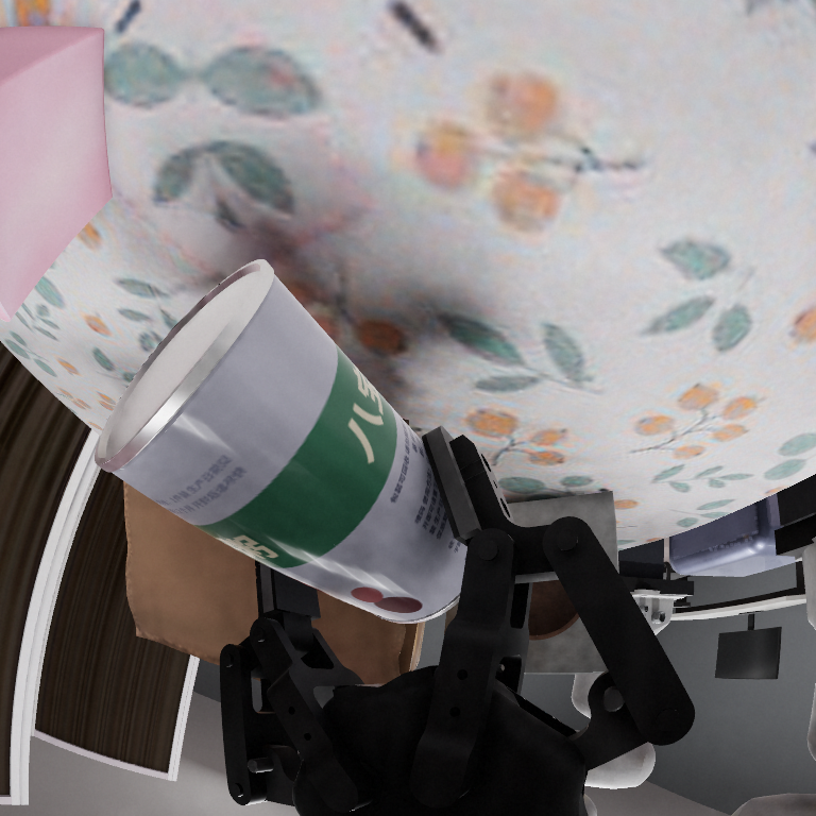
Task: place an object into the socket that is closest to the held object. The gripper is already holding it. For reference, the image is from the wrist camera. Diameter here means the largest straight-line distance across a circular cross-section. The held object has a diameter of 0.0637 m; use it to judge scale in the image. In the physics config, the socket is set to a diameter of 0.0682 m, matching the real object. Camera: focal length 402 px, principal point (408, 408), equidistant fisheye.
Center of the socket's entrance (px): (536, 586)
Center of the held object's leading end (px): (415, 548)
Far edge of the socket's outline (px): (495, 566)
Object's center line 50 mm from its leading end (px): (337, 492)
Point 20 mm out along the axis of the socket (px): (530, 582)
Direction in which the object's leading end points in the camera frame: [0.51, 0.60, 0.62]
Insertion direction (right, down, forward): [0.48, 0.51, 0.71]
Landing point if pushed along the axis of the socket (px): (506, 589)
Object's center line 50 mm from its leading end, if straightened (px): (339, 509)
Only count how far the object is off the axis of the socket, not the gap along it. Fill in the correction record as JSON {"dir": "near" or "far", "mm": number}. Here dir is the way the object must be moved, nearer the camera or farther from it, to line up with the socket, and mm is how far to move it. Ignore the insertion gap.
{"dir": "near", "mm": 18.4}
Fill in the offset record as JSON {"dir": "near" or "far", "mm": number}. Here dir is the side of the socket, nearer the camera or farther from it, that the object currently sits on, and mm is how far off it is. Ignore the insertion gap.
{"dir": "far", "mm": 18.4}
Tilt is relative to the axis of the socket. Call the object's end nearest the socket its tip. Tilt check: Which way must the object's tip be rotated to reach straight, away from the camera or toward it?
The tip must be rotated 6° away from the camera.
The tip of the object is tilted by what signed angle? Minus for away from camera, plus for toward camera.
+6°
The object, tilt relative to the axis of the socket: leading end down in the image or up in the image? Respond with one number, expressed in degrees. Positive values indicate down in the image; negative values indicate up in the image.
5
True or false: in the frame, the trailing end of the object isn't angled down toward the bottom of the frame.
True
